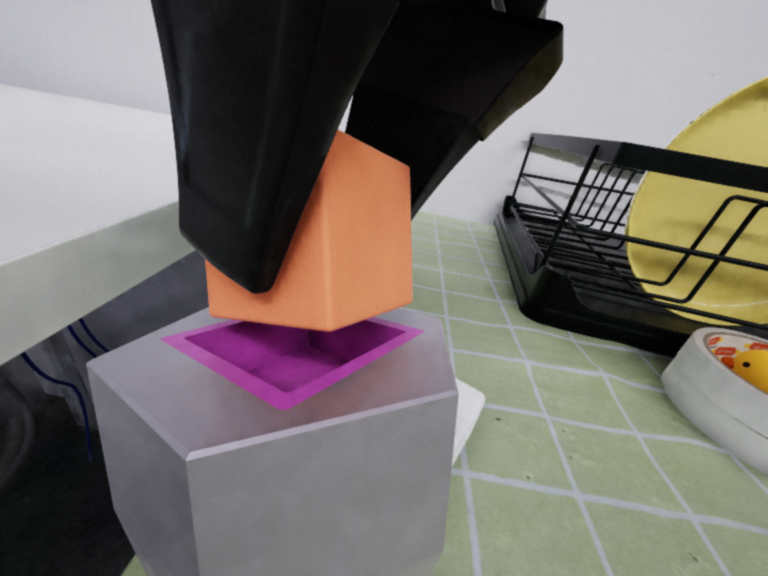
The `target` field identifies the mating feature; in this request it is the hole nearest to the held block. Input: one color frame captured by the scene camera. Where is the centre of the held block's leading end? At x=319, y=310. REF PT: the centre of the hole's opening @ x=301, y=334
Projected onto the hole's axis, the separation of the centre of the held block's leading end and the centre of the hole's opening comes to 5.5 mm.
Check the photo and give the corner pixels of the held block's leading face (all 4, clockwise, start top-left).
x=207, y=318, x=313, y=297, x=414, y=303, x=330, y=334
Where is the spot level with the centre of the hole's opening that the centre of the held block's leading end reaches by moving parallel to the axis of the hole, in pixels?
x=319, y=331
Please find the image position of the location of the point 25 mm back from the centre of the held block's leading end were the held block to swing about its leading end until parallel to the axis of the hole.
x=318, y=206
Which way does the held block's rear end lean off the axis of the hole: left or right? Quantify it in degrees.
Left, 2 degrees
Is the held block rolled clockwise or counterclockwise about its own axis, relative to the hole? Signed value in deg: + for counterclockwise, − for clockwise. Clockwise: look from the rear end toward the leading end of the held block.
6
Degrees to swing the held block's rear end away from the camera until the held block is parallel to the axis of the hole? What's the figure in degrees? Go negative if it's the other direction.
-8
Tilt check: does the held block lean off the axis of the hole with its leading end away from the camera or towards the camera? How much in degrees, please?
Towards, 8 degrees
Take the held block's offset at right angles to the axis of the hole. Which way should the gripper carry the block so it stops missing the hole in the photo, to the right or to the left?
It should carry it to the left.
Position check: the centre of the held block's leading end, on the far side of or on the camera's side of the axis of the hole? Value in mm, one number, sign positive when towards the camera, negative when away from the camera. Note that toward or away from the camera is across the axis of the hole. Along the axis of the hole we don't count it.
-1
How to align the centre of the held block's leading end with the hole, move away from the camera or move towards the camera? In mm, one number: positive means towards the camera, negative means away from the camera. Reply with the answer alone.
1
